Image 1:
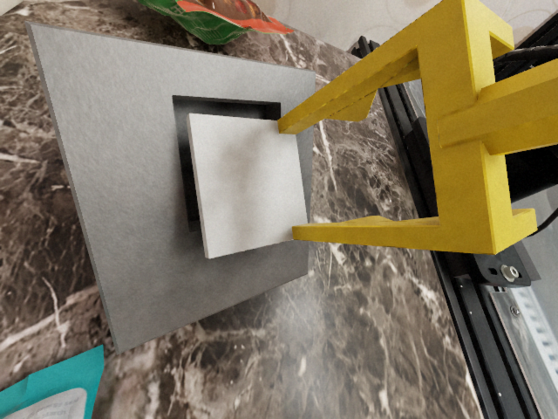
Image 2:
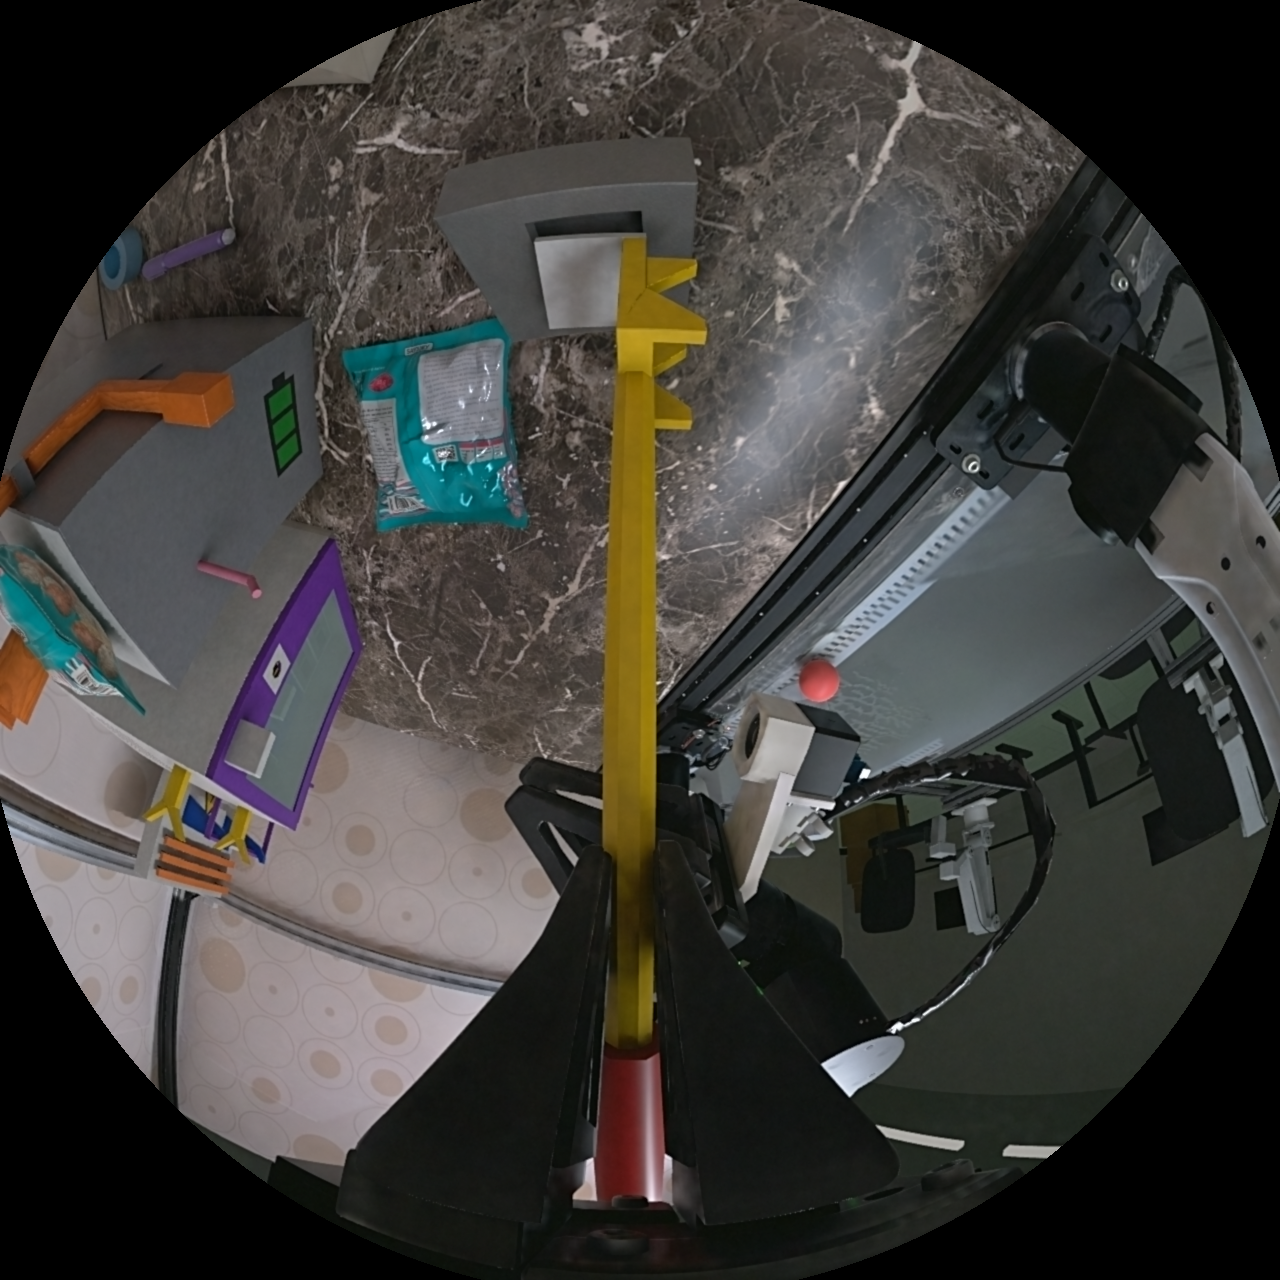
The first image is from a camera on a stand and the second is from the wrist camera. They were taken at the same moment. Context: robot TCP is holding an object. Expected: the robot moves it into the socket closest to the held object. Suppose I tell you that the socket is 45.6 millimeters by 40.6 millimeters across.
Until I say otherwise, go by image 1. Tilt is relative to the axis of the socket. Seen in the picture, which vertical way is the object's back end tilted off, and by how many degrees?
Up, 17°
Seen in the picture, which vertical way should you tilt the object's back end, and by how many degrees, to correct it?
Down, 17°
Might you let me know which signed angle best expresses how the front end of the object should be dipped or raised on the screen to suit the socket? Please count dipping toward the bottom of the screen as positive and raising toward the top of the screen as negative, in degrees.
-17°
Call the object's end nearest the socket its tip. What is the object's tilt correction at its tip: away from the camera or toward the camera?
The tip needs 8° toward the camera.
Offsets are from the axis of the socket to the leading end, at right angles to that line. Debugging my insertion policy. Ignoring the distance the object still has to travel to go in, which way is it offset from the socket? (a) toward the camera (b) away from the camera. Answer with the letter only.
b
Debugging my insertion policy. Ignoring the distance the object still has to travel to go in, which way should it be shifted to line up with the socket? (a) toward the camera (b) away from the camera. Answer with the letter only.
a
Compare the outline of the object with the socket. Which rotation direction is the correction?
Counterclockwise
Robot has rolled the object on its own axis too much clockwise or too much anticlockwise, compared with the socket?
clockwise
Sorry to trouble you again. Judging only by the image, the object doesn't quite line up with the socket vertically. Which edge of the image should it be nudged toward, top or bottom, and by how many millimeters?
Top, 5 mm
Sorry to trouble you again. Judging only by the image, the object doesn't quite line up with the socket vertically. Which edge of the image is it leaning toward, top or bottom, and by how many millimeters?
Bottom, 5 mm
